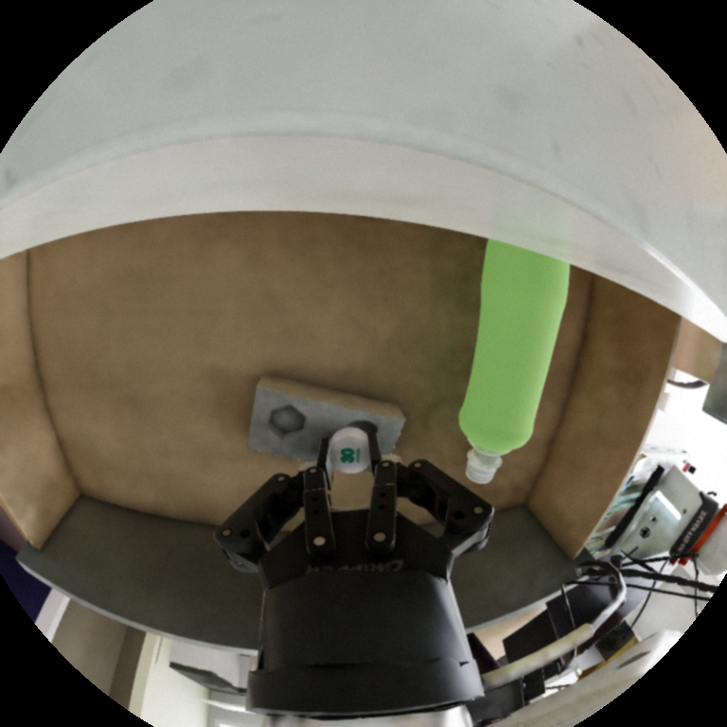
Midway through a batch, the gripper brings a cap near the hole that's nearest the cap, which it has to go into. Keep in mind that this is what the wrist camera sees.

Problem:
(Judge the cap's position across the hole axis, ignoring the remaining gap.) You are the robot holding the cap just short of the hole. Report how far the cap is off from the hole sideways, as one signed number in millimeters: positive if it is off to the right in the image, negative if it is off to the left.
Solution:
-7.8 mm
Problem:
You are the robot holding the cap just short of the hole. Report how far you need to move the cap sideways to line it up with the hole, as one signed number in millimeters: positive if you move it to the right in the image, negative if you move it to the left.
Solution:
+7.8 mm
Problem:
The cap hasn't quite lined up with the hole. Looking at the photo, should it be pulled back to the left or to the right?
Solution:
It should be pulled back to the right.
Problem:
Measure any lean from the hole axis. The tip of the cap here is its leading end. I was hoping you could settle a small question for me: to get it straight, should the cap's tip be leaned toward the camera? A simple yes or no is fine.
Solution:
Yes
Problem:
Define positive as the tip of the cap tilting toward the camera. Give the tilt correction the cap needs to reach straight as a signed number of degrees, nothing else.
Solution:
8
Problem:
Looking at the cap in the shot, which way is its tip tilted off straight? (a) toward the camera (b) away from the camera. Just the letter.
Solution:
b
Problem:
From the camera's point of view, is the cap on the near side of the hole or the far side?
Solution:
The far side.
